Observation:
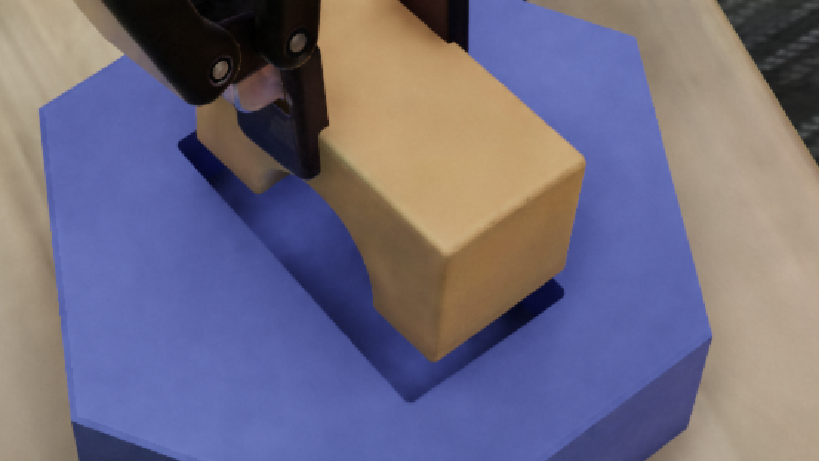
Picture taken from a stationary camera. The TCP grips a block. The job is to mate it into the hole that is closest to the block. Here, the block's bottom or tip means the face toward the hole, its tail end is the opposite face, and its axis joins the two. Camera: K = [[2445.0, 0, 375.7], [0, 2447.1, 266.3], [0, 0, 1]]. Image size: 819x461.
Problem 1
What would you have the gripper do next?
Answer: Tilt the block's tail end 2° to the left and 4° nearer to the camera, pivoting on its bottom. Turn it 3° clockwise, as seen from its tail end. Shift the block 2.1 mm to the left. Then push it straight in.
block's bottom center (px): (377, 204)
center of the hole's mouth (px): (367, 218)
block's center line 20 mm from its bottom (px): (382, 147)
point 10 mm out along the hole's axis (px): (367, 193)
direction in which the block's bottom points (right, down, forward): [-0.06, 0.56, 0.82]
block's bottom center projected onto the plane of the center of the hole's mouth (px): (376, 219)
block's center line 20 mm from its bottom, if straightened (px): (378, 152)
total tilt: 5°
